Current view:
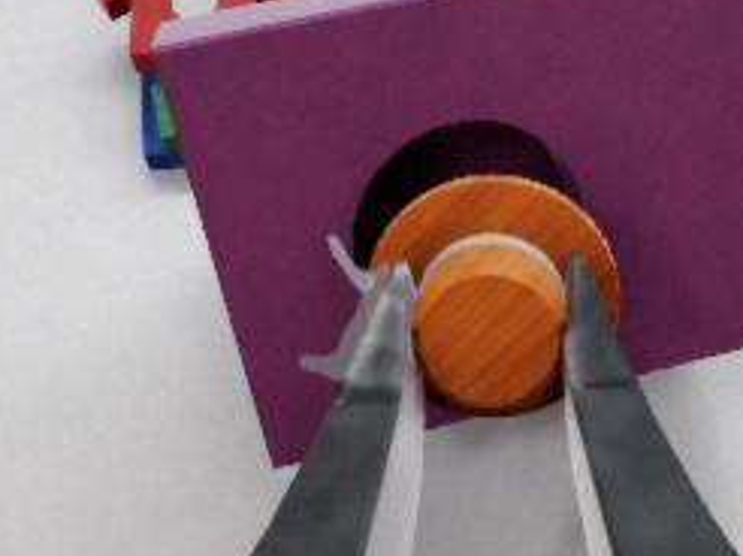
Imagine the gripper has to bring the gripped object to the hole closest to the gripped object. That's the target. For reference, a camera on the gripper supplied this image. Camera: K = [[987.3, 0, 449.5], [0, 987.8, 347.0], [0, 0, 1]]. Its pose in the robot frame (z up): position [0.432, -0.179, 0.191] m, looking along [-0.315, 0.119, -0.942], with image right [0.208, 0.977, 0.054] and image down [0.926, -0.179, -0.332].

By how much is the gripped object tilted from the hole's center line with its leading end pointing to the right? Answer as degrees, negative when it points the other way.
16
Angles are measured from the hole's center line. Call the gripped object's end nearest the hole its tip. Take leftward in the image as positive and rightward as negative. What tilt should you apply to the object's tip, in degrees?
16°
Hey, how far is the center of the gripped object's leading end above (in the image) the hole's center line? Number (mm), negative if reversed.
-4.4
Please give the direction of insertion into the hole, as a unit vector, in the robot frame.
[-0.70, -0.03, -0.71]
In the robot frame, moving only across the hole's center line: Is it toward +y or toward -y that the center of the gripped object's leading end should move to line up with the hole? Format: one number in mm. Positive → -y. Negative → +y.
-0.5
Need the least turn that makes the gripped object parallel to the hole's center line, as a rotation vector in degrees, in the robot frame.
[-11, 3, 11]
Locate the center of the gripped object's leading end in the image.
(491, 297)
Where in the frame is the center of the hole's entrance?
(471, 241)
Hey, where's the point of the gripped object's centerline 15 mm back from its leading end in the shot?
(489, 338)
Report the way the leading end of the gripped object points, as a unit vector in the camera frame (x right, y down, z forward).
[0.06, -0.40, 0.92]
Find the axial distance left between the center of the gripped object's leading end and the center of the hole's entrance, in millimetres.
12.7 mm
